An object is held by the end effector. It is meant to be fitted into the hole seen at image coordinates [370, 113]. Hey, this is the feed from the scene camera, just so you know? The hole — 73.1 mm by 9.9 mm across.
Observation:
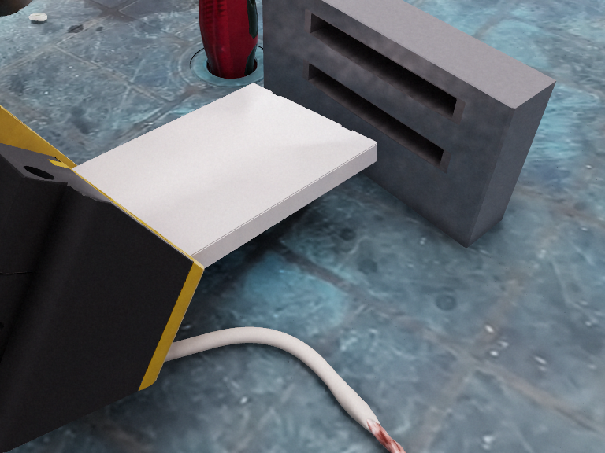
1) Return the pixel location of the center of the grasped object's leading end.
(311, 117)
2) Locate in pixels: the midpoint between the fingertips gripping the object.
(129, 228)
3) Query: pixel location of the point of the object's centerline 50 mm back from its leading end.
(211, 172)
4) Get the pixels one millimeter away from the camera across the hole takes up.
1.6
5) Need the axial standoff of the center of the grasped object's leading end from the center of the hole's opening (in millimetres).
19 mm
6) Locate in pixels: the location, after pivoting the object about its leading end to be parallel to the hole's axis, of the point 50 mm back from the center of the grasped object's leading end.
(210, 173)
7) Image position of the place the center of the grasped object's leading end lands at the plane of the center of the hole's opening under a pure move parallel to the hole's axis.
(346, 98)
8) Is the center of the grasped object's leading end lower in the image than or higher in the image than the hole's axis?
higher
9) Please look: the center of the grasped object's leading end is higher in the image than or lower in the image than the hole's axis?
higher
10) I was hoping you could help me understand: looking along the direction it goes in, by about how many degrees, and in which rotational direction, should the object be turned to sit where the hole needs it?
10° clockwise
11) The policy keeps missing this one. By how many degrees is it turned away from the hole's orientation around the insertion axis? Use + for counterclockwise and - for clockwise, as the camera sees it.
10°
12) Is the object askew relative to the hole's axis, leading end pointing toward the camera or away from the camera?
away
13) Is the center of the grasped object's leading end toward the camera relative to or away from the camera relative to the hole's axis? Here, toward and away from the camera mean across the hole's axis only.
away
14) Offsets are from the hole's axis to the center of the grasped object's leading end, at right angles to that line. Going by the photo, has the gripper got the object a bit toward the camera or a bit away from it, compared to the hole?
A bit away from the camera, 9 mm.
